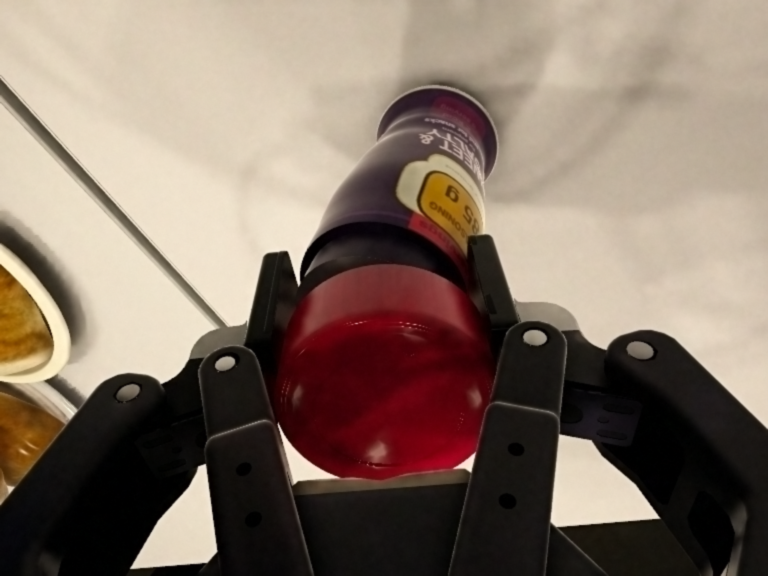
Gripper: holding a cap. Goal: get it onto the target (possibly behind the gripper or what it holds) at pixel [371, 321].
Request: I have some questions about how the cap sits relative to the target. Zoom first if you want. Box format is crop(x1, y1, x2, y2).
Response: crop(190, 156, 610, 576)
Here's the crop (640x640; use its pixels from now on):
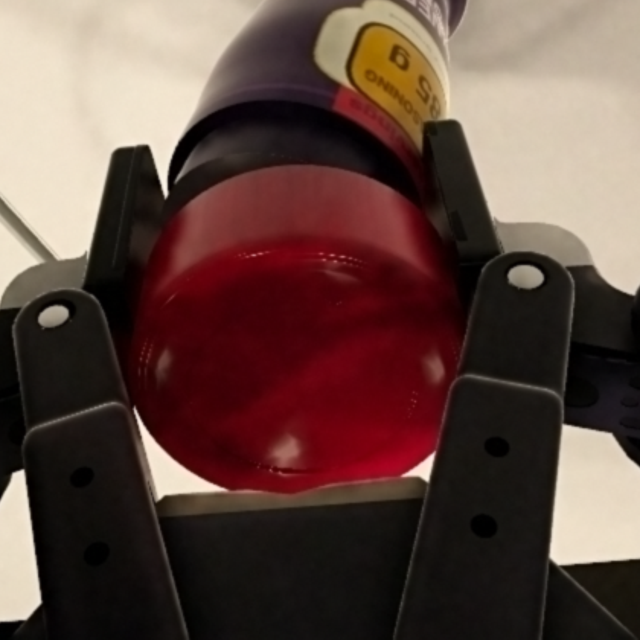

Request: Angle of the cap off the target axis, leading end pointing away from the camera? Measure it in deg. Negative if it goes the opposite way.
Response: 13

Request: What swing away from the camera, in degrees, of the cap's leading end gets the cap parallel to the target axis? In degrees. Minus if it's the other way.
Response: -13

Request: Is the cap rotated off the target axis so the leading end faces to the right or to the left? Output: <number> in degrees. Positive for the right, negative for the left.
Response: -11

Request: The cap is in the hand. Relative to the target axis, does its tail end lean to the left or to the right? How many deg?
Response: 11° right
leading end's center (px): (299, 300)
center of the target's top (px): (275, 252)
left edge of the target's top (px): (160, 212)
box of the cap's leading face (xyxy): [144, 163, 454, 414]
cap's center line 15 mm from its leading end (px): (300, 361)
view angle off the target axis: 45°
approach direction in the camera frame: [0.23, -0.62, 0.75]
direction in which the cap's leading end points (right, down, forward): [-0.01, -0.50, 0.86]
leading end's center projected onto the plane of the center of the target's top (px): (312, 260)
